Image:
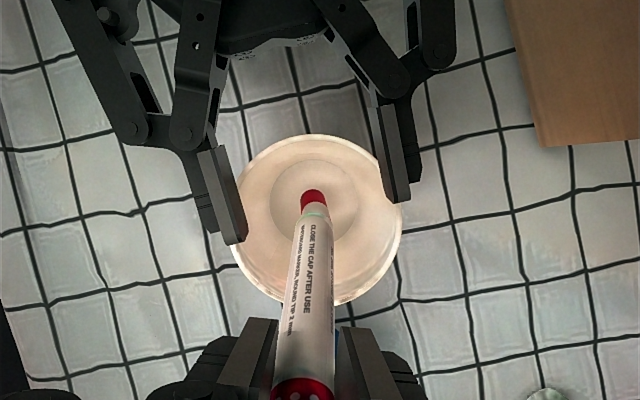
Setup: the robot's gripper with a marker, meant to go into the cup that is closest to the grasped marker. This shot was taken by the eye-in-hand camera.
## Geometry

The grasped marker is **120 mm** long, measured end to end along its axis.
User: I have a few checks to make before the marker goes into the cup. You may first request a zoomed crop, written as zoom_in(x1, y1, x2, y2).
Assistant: zoom_in(180, 20, 500, 340)
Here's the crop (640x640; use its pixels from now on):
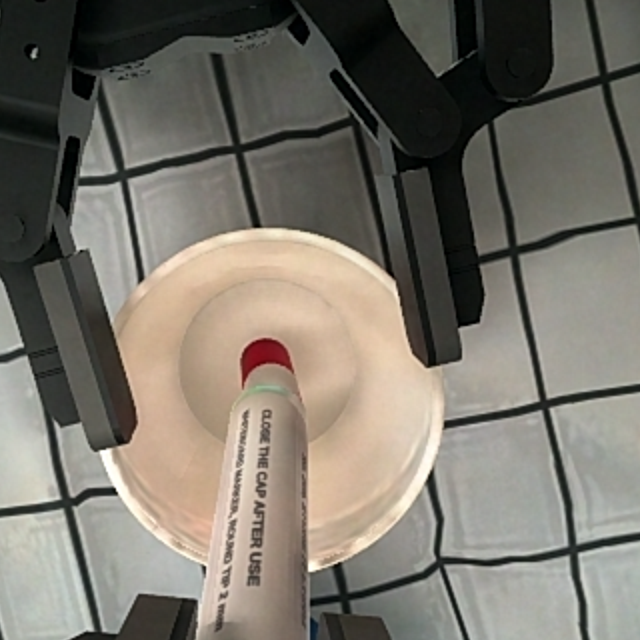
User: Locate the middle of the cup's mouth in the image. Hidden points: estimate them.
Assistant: (269, 406)
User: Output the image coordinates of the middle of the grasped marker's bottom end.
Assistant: (271, 386)
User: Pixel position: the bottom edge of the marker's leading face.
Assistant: (271, 410)
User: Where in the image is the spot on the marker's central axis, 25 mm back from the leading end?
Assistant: (266, 448)
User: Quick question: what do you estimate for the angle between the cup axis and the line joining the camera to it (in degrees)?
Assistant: 8
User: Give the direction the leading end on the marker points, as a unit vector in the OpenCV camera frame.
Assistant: [0.03, -0.43, 0.90]
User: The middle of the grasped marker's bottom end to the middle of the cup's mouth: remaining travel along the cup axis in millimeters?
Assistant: Can't tell exactly from nearly end-on: probably 0 to 10 mm. A side view would help.
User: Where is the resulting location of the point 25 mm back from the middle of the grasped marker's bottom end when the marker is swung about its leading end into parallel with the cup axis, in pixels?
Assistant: (272, 402)
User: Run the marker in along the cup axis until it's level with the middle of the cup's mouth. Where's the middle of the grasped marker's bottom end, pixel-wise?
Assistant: (271, 385)
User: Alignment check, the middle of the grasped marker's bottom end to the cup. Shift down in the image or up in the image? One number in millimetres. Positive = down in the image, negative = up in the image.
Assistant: 5
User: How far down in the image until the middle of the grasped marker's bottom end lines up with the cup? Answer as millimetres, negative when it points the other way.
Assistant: 5
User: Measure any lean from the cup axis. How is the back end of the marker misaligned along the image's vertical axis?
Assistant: Tilted down
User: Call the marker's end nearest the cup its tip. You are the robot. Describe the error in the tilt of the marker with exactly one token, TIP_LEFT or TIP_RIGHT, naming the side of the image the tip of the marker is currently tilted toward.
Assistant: TIP_RIGHT
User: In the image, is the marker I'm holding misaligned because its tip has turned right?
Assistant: Yes
